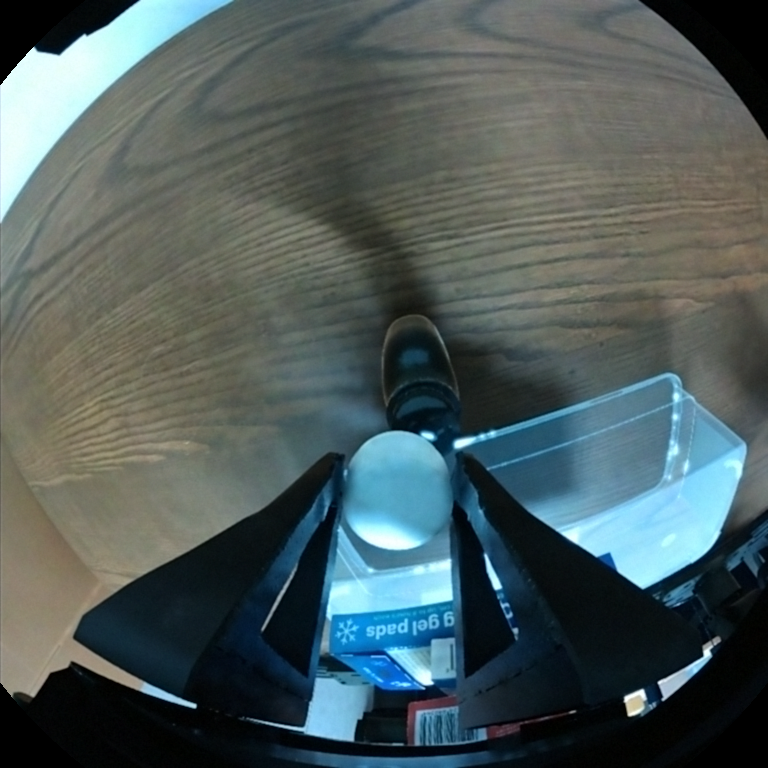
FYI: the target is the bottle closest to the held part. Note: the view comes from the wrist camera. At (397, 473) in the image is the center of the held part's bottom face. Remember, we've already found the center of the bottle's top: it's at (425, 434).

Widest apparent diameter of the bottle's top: 69 px
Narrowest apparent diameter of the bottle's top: 59 px
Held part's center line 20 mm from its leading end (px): (398, 506)
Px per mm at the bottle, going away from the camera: 2.5
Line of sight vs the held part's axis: 26 degrees
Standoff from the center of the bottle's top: 15.8 mm
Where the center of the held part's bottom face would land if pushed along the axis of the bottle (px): (398, 447)
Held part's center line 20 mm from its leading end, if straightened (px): (395, 516)
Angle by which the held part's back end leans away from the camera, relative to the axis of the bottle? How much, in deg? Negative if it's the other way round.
-10
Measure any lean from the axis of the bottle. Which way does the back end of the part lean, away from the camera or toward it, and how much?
Toward the camera, 10 degrees.
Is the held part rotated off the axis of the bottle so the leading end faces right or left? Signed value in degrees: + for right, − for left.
-2
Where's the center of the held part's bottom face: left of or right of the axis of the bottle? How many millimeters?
Left, 9.7 mm
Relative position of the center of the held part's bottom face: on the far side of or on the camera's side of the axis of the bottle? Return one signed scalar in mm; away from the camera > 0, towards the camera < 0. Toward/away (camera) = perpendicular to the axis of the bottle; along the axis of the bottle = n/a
5.1
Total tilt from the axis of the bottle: 10 degrees
